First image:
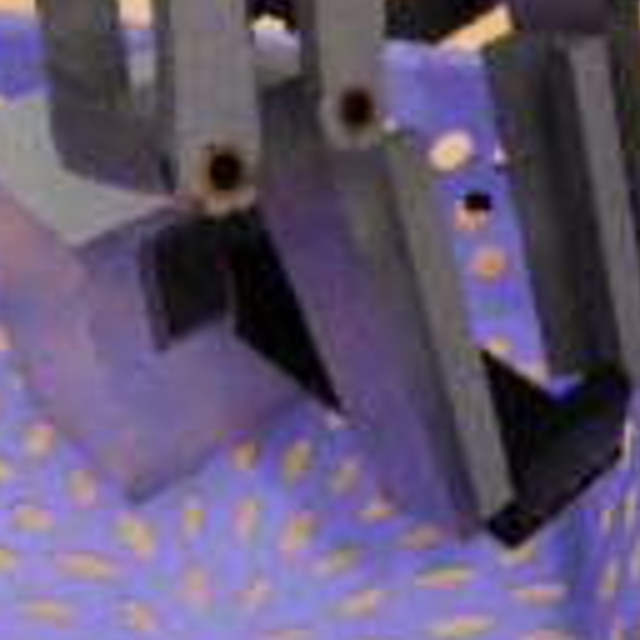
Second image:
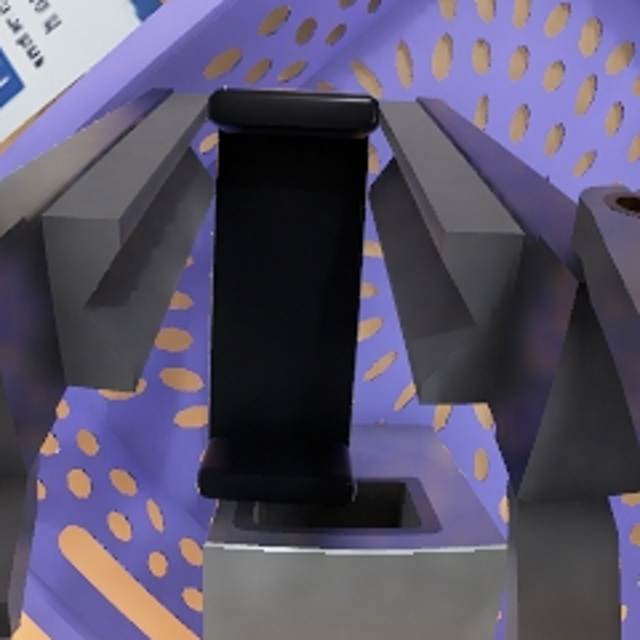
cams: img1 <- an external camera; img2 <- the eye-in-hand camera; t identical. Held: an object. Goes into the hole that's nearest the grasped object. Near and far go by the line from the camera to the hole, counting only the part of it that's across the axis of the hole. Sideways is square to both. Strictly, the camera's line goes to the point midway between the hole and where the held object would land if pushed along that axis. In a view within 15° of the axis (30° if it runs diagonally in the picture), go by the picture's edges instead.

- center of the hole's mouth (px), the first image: (231, 258)
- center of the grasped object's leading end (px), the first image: (287, 261)
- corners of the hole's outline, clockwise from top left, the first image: (152, 247), (292, 178), (298, 268), (168, 339)
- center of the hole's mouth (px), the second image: (335, 502)
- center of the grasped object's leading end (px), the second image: (276, 480)
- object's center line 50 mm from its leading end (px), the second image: (288, 236)
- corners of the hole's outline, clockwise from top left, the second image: (259, 477), (405, 481), (424, 528), (251, 524)
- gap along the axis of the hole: 1 mm
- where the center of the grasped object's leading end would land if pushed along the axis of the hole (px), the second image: (276, 487)
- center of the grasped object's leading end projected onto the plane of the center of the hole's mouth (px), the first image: (282, 258)
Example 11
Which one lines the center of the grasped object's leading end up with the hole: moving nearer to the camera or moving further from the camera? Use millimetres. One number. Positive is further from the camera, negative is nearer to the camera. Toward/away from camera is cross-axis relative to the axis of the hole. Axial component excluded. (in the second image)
-6
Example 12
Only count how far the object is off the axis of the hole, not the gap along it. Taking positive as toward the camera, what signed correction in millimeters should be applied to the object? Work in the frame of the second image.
+6 mm
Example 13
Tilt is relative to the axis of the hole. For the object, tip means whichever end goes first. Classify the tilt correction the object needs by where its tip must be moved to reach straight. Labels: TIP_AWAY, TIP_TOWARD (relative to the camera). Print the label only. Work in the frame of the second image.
TIP_TOWARD
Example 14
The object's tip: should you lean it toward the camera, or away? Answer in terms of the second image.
toward
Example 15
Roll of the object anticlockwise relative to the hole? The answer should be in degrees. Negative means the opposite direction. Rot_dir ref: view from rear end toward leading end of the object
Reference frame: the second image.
+1
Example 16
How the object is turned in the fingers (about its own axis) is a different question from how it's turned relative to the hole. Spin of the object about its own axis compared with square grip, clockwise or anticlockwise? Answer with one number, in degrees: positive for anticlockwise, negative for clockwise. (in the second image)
+1
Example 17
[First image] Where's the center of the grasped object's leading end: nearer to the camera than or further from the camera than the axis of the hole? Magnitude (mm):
further, 12 mm
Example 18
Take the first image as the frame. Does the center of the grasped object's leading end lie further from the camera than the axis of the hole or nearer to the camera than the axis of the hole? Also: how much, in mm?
further, 12 mm
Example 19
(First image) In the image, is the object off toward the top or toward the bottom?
Top
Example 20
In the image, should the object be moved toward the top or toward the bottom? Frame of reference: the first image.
Bottom
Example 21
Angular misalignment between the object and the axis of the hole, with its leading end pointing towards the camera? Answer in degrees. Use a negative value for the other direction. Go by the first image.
-4
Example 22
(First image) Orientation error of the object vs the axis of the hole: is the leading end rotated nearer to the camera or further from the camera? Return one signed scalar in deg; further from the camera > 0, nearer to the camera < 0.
+4
